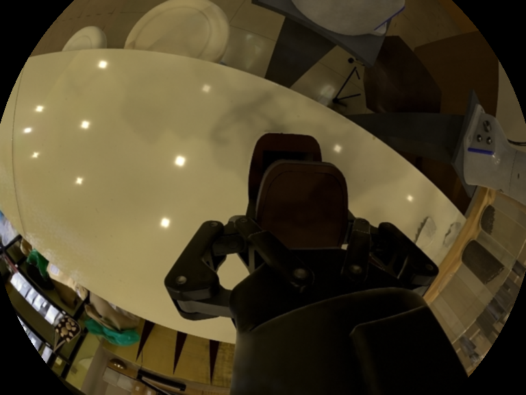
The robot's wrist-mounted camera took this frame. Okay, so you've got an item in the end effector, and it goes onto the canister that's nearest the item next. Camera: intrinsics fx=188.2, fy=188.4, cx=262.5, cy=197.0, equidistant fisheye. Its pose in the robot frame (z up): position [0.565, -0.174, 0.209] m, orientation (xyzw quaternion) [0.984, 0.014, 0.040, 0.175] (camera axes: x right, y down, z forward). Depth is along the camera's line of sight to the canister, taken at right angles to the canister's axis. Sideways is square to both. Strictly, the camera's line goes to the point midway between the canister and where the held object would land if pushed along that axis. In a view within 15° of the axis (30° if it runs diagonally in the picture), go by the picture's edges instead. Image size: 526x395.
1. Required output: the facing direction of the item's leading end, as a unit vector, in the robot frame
[0.09, -0.10, -0.99]

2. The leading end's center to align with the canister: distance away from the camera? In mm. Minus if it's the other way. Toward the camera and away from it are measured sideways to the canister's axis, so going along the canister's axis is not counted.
-22.1

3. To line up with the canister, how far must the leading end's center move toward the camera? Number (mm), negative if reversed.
+22.1

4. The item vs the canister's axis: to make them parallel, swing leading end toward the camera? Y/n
Yes

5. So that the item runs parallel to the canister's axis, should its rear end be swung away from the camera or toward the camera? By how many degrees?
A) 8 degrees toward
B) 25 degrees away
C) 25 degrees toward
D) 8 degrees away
D

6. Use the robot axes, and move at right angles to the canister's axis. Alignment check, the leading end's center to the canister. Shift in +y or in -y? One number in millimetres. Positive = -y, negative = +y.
-21.0

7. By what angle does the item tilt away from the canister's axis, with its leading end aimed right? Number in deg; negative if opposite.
+1

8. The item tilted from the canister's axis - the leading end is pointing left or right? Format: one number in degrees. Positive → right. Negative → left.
+1

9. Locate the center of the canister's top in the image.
(286, 188)

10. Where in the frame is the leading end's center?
(300, 224)

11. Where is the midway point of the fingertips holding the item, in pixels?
(295, 206)

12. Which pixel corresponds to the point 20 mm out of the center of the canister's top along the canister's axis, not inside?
(291, 196)

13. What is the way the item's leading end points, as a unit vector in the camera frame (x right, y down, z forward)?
[0.01, -0.25, 0.97]

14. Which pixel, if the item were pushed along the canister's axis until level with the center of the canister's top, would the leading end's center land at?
(293, 210)
